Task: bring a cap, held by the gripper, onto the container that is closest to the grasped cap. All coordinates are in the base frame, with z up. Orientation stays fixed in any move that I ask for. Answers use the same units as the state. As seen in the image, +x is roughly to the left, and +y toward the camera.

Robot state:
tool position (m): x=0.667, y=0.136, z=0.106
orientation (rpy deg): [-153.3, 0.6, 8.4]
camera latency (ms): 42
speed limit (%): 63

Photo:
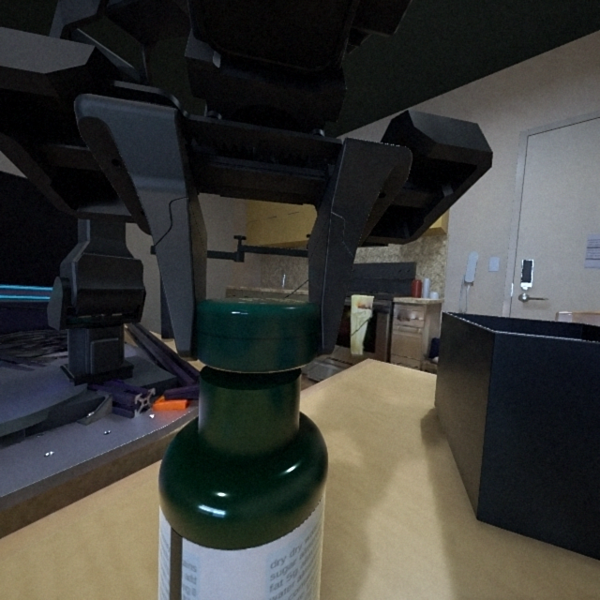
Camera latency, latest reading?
42 ms
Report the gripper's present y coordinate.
0.136
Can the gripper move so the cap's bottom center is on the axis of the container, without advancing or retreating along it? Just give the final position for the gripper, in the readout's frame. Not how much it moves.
x=0.668, y=0.142, z=0.106
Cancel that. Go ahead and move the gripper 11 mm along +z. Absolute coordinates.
x=0.667, y=0.136, z=0.117
